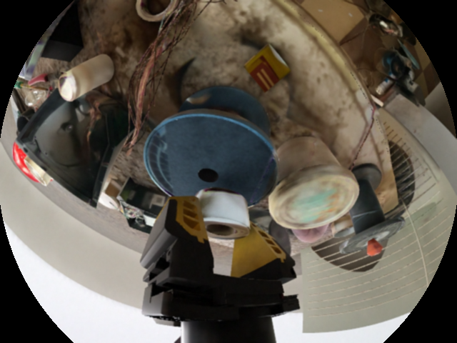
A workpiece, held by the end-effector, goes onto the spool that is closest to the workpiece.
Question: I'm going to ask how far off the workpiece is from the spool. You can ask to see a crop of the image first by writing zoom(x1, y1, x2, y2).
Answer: zoom(110, 60, 350, 300)
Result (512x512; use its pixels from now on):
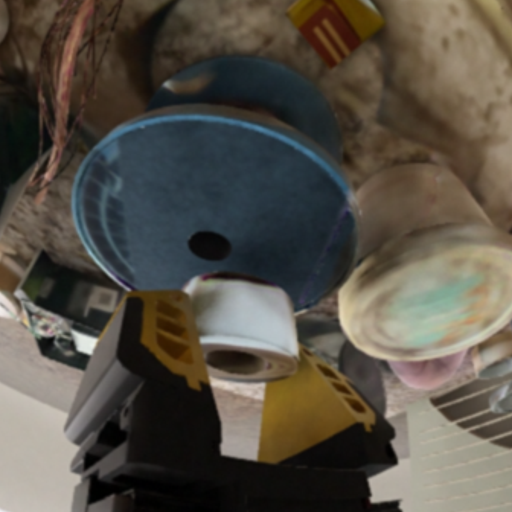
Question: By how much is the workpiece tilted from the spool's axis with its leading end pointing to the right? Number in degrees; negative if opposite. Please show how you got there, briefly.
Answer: Leading end at (236, 305)
20 mm back along its center line: (230, 343)
If it were straight, that would be at (230, 343)
The difference has a component of 0.3 px to the left
At about 2.31 px/mm, that's 0.3 / 2.31 = 0.1 mm
Its back end leans asin(0.1 / 20) = 0° that way
Answer: 0
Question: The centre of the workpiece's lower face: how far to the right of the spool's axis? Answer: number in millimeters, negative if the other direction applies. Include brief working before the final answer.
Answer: Leading end at (236, 305), spool at (210, 247)
Gap along the axis ≈ 14.6 mm
Pushed straight on, it lands at (240, 279)
Its miss has a component of 35.1 px to the right
Scale that way ≈ 2.15 px/mm
Offset = 35.1 / 2.15 = 16.3 mm
Answer: +16.3
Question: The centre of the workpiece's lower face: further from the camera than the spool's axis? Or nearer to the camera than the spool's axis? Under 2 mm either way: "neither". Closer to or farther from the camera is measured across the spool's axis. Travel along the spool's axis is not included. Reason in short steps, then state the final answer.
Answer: Leading end at (236, 305), spool at (210, 247)
Gap along the axis ≈ 14.6 mm
Pushed straight on, it lands at (240, 279)
Its miss has a component of 26.3 px further from the camera
Scale that way ≈ 1.3 px/mm
Offset = 26.3 / 1.3 = 20.2 mm
Answer: Further
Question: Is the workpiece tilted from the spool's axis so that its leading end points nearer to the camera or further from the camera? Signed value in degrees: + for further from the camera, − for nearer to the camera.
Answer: 0
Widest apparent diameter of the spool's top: 282 px
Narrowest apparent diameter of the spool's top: 193 px
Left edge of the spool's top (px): (80, 220)
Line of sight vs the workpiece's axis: 59°
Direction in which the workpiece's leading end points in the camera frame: [0.11, -0.73, 0.68]
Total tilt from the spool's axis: 0°
